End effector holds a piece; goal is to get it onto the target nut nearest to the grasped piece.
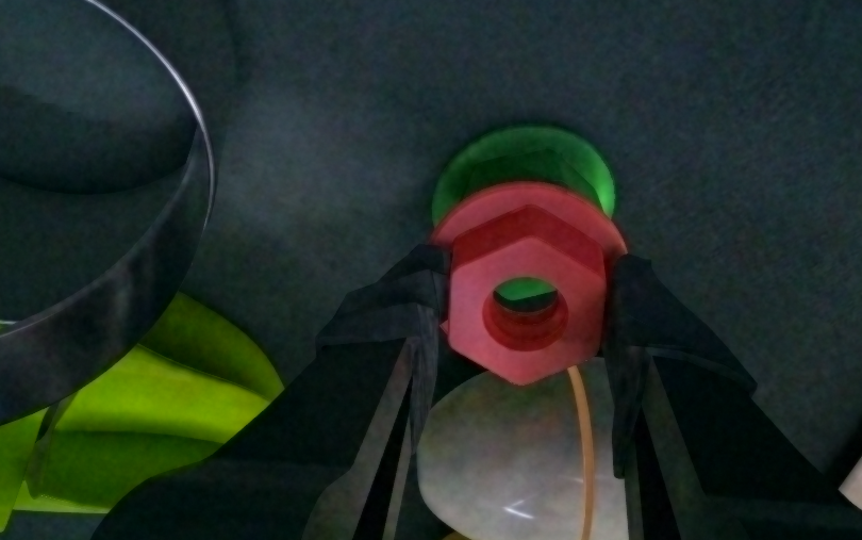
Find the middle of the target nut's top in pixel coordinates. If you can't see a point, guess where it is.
[534, 244]
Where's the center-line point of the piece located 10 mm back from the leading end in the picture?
[525, 304]
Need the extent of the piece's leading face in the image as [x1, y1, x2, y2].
[423, 178, 629, 361]
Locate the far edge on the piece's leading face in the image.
[545, 360]
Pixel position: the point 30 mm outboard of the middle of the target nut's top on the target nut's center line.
[566, 362]
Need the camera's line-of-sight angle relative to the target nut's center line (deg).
38
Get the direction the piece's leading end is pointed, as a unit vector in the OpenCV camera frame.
[0.04, -0.43, 0.90]
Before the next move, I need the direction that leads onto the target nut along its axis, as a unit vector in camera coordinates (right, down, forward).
[-0.11, -0.58, 0.81]
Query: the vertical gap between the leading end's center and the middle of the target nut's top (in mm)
9.3
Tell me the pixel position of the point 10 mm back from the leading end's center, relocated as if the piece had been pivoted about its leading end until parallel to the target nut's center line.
[535, 313]
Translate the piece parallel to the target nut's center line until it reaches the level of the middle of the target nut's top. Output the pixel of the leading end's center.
[517, 241]
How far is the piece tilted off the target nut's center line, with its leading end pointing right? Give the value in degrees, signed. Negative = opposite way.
6
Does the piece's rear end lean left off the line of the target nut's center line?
yes
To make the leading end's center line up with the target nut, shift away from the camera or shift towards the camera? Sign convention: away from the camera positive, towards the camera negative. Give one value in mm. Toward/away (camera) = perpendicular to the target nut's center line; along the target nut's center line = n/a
1.5
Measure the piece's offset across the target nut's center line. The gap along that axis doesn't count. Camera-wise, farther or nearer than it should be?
Nearer
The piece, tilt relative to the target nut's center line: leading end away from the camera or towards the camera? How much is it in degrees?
12° away
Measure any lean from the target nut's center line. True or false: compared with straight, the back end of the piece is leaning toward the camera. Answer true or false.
true
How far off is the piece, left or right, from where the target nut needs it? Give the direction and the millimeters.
2.8 mm left
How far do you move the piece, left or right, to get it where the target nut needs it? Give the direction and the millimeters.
2.8 mm right
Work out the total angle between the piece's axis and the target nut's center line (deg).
14
